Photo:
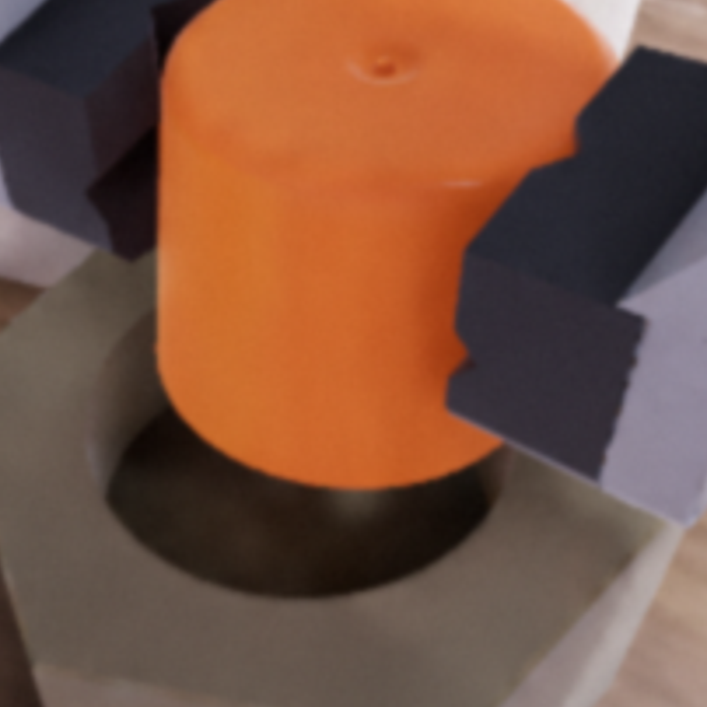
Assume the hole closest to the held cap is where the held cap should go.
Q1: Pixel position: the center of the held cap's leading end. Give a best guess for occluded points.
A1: x=341, y=352
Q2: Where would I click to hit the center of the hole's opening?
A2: x=292, y=417
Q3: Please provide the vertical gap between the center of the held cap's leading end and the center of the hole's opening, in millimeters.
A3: 8 mm
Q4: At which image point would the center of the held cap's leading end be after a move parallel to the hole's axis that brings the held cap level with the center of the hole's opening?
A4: x=336, y=414
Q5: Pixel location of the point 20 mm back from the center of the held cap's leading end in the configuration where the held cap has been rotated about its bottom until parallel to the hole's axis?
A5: x=356, y=149
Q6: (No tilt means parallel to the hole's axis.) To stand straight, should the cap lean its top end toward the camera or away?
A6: toward
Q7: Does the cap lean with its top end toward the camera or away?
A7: away
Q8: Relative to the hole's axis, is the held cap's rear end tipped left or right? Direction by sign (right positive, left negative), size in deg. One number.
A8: 3
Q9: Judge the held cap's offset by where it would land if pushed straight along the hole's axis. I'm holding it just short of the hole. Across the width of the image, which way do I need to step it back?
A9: To the left.
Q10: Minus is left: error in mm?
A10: 3 mm
